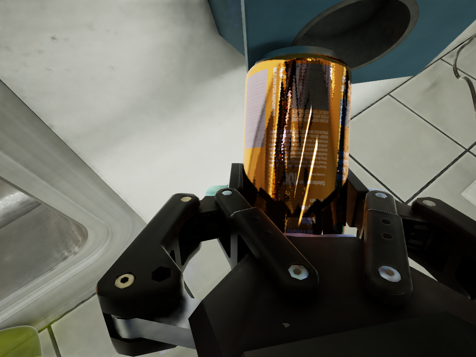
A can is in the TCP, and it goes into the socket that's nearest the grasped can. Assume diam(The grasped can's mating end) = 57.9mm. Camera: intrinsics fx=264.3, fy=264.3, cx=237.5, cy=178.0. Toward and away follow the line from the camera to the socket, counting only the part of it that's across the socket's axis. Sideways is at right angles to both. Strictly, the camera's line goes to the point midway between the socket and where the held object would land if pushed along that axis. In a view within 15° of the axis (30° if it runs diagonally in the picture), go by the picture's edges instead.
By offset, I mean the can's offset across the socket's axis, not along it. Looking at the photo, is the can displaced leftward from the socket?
Yes
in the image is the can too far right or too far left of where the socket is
too far left
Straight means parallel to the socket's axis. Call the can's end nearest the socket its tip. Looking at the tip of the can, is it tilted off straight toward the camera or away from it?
Toward
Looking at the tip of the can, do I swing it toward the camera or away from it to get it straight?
Away
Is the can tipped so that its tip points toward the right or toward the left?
Its tip points toward the right.
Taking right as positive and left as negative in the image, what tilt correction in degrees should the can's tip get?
-11.6°
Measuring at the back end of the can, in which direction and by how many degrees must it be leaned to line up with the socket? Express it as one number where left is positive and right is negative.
-11.6°
